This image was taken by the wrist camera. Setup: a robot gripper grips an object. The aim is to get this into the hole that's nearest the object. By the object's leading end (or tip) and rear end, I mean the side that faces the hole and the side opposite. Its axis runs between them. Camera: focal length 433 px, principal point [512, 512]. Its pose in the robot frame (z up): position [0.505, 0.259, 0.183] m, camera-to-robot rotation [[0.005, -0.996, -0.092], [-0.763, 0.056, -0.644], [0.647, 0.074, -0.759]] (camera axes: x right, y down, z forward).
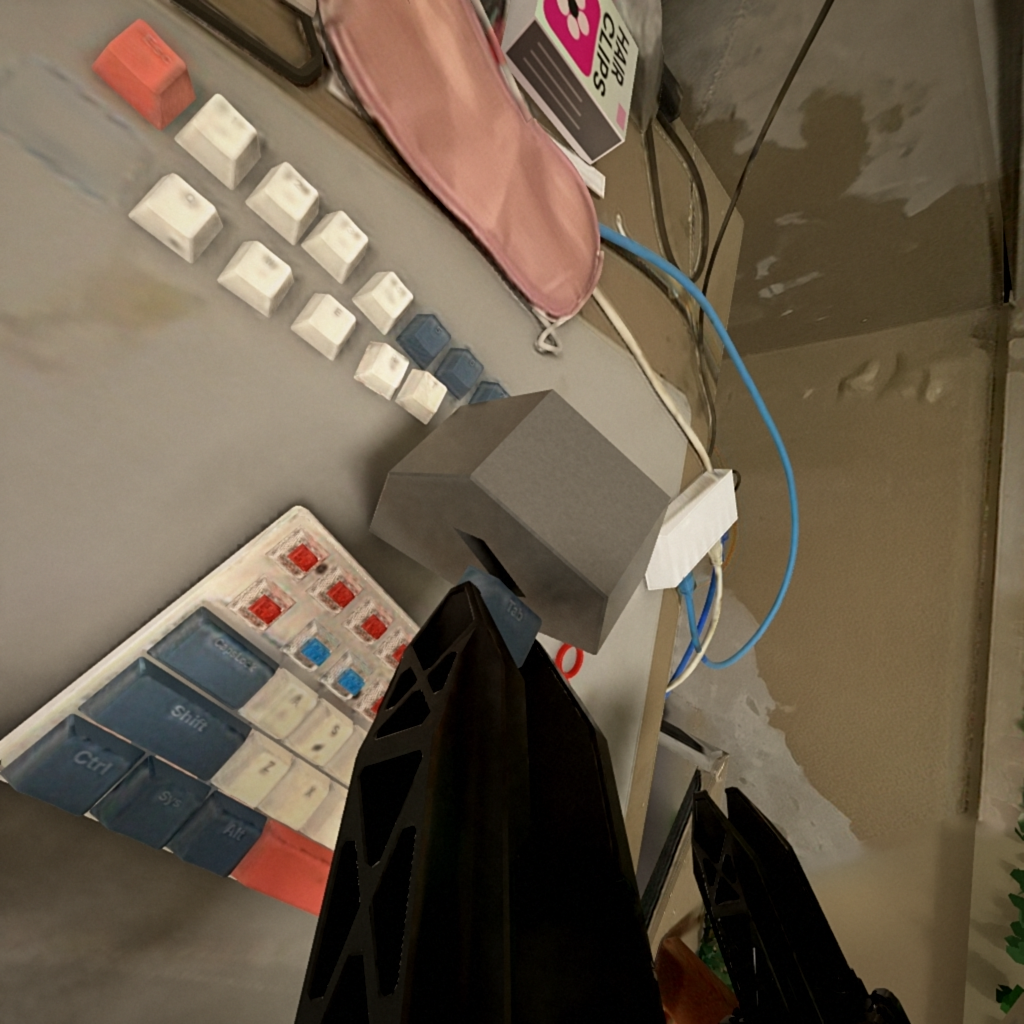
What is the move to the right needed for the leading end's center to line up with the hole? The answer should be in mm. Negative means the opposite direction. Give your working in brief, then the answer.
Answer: Leading end at [511, 594], hole at [493, 566]
Gap along the axis ≈ 4.4 mm
Pushed straight in, it lands at [521, 582]
Its miss has a component of 31.5 px to the right
Scale that way ≈ 3.62 px/mm
Offset = 31.5 / 3.62 = 8.7 mm
Final answer: -8.7
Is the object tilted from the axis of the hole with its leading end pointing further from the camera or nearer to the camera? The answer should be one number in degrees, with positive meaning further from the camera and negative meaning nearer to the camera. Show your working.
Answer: If it were straight, the object would be seen about 73° from end-on
It's seen about 76° from end-on
Its rear end leans 76 - 73 = 3° further from the camera, so its leading end points nearer to the camera
Final answer: -3
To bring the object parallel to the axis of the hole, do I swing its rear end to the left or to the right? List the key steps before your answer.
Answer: Leading end at [511, 594]
10 mm back along its center line: [493, 628]
If it were straight, that would be at [488, 624]
The difference has a component of 5.5 px to the right
At about 3.91 px/mm, that's 5.5 / 3.91 = 1.4 mm
Its rear end leans asin(1.4 / 10) = 8° that way, so its leading end points to the left
Final answer: left
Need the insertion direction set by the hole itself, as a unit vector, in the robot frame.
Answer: [0.65, -0.76, 0.00]
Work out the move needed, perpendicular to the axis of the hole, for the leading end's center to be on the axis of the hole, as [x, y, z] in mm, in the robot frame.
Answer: [3.1, 2.6, -9.0]
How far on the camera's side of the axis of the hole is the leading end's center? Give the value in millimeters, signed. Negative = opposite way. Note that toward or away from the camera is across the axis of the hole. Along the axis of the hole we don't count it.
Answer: 4.6
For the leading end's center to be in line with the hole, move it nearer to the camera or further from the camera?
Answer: further
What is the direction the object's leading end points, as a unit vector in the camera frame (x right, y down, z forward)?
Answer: [0.48, -0.78, 0.40]
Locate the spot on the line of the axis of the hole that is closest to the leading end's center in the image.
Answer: [483, 578]
